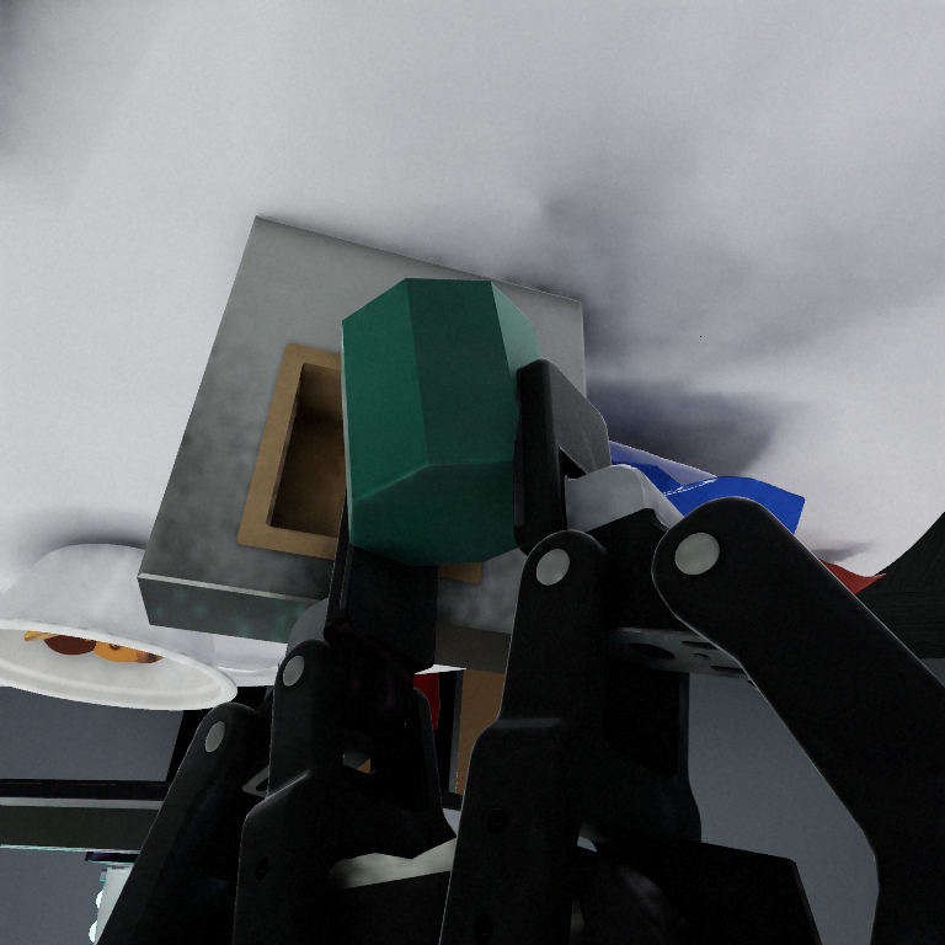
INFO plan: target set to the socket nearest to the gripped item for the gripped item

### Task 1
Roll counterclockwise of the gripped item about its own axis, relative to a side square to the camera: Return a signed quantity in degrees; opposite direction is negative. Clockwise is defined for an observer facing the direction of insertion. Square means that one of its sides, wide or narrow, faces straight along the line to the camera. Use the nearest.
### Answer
+18
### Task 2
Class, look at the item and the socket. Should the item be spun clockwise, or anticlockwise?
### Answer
clockwise
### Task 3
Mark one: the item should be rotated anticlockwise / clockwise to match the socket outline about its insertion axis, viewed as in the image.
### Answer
clockwise
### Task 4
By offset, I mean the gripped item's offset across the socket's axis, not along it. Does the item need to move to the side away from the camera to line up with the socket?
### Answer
Yes
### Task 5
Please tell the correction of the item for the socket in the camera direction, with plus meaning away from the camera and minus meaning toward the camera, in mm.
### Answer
+11 mm
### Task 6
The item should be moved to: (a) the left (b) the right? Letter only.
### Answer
a
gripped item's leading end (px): (434, 478)
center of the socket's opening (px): (378, 456)
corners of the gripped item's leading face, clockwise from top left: (383, 403), (465, 402), (491, 563), (398, 568)
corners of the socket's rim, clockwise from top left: (303, 362), (471, 399), (460, 559), (264, 525)
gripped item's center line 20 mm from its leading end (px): (448, 422)
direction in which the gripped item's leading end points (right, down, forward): [-0.17, 0.53, 0.83]
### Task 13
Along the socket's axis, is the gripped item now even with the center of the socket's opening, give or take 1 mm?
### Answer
no
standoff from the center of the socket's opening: 17 mm
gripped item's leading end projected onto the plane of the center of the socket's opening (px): (416, 515)
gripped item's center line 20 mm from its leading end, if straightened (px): (460, 425)
